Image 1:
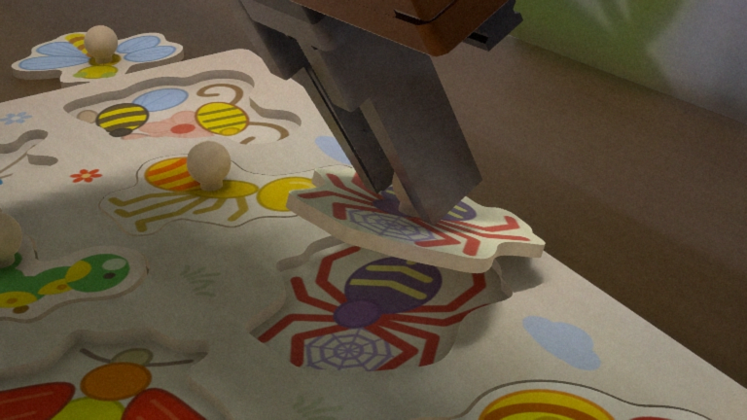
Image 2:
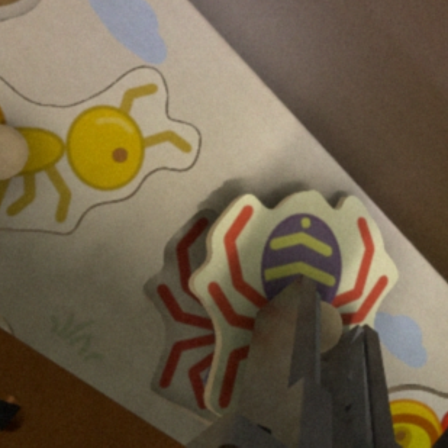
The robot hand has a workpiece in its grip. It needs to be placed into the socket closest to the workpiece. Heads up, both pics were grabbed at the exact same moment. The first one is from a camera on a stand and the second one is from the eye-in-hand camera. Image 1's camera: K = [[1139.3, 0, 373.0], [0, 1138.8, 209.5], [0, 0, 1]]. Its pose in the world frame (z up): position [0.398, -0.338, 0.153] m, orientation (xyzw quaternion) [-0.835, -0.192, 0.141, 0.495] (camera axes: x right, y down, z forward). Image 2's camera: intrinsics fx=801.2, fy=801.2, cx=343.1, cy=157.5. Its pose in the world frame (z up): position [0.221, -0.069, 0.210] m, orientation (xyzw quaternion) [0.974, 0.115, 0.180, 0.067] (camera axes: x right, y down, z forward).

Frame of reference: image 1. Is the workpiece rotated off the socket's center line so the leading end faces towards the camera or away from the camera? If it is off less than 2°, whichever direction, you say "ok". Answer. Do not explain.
Towards
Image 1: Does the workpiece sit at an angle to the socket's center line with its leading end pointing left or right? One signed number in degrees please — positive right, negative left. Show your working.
Leading end at (415, 223)
10 mm back along its center line: (426, 184)
If it were straight, that would be at (414, 186)
The difference has a component of 12.6 px right
At about 4.3 px/mm, that's 12.6 / 4.3 = 2.9 mm
Its tail end leans asin(2.9 / 10) = 17° that way, so its leading end points left
Final answer: -17
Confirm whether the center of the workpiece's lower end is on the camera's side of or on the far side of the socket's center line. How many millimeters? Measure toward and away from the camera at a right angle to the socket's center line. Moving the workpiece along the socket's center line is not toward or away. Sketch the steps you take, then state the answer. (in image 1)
Image 1: leading end at (415, 223), socket at (380, 294)
Image 2: leading end at (297, 307), socket at (253, 314)
Let g be the gap along the axis, d the offset away from image 1's camera, and s the offset to the right in image 1
s ≈ 9.0 mm
In image 1 it looks 16.1 mm out along the axis: 0.85 g + 0.53 d - 0.01 s = 16.1
In image 2 it looks 4.9 mm out along the axis: 0.42 g - 0.87 d + 0.27 s = 4.9
Solving: g = 16.0 mm, d = 4.9 mm
Final answer: 4.9 mm to the far side
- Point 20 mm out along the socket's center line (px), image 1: (376, 221)
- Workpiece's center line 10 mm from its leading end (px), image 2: (317, 309)
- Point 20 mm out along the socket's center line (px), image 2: (272, 342)
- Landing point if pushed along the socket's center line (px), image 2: (280, 287)
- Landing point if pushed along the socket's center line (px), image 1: (417, 281)
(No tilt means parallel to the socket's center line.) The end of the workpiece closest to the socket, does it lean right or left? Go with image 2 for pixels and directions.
It leans left.
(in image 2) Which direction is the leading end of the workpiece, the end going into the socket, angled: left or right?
left
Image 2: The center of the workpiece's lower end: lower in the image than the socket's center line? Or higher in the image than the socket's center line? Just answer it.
Higher
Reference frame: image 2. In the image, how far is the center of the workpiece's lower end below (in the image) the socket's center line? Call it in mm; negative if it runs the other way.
-6.8
